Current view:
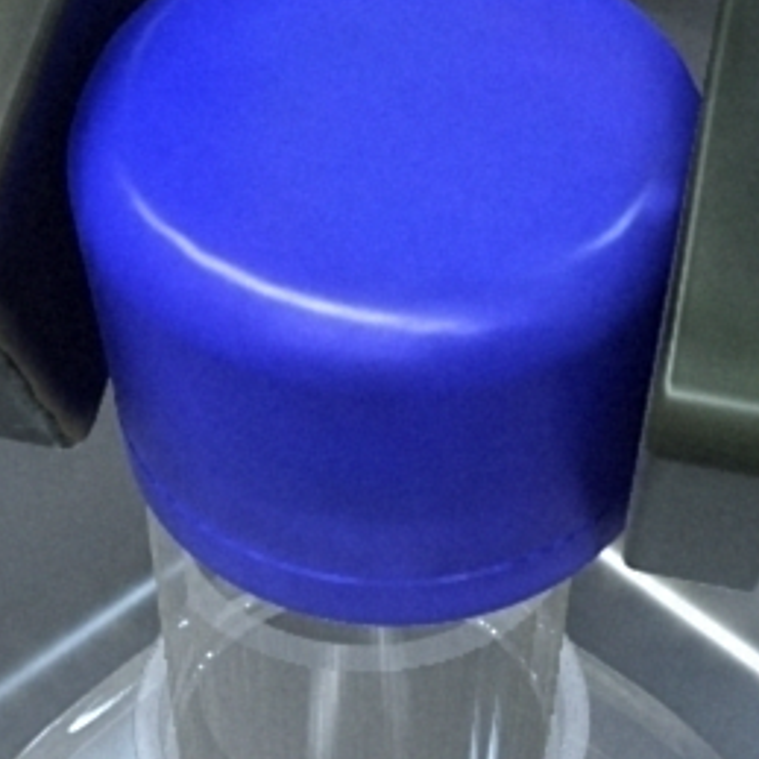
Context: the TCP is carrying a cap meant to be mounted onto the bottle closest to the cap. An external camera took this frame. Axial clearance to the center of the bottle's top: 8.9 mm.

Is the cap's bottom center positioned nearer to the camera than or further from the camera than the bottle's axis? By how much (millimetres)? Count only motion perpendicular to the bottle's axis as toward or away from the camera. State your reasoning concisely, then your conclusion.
Bottom at (399, 400), bottle at (366, 499)
Gap along the axis ≈ 8.9 mm
Pushed straight on, it lands at (394, 506)
Its miss has a component of 6.6 px nearer to the camera
Scale that way ≈ 12.68 px/mm
Offset = 6.6 / 12.68 = 0.5 mm
Final answer: 0.5 mm nearer

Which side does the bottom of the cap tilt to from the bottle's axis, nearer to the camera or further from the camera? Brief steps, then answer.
If it were straight, the cap would be seen about 45° from end-on
It's seen about 39° from end-on
Its upper end leans 45 - 39 = 6° nearer to the camera, so its bottom points further from the camera
Final answer: Further

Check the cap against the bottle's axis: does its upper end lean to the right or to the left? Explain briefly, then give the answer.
Bottom at (399, 400)
20 mm back along its center line: (396, 127)
If it were straight, that would be at (410, 100)
The difference has a component of 13.7 px to the left
At about 21.45 px/mm, that's 13.7 / 21.45 = 0.6 mm
Its upper end leans asin(0.6 / 20) = 2° that way, so its bottom points to the right
Final answer: Left

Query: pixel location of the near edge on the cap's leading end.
(394, 630)

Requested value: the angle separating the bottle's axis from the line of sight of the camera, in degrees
42

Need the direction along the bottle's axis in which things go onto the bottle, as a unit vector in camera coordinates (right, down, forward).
[-0.10, 0.68, 0.73]

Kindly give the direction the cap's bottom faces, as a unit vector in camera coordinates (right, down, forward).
[-0.07, 0.60, 0.80]

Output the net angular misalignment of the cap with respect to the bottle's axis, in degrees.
6
